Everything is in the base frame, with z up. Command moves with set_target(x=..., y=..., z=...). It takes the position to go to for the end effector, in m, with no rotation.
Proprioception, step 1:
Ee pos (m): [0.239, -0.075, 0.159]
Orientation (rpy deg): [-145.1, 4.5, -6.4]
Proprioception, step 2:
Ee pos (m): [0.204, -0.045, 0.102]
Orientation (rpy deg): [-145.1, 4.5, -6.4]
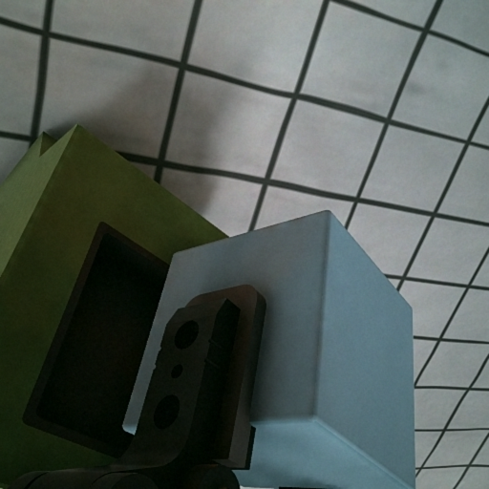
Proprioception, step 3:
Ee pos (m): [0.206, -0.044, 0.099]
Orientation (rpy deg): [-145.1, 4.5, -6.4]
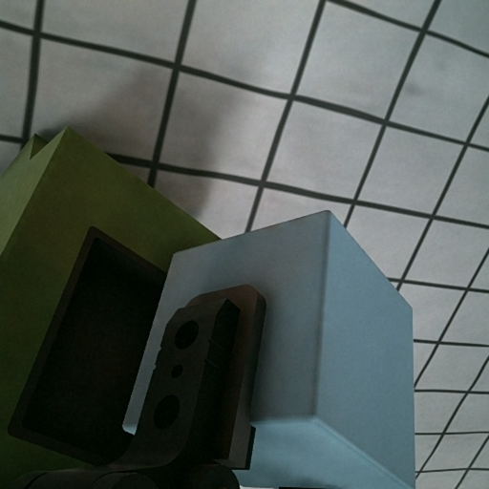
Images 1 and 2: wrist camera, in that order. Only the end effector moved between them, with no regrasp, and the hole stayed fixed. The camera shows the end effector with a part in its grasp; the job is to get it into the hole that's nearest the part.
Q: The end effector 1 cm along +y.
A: set_target(x=0.206, y=-0.034, z=0.099)
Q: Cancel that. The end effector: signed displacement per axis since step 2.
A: [0.002, 0.001, -0.003]
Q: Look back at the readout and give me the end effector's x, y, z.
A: [0.206, -0.044, 0.099]
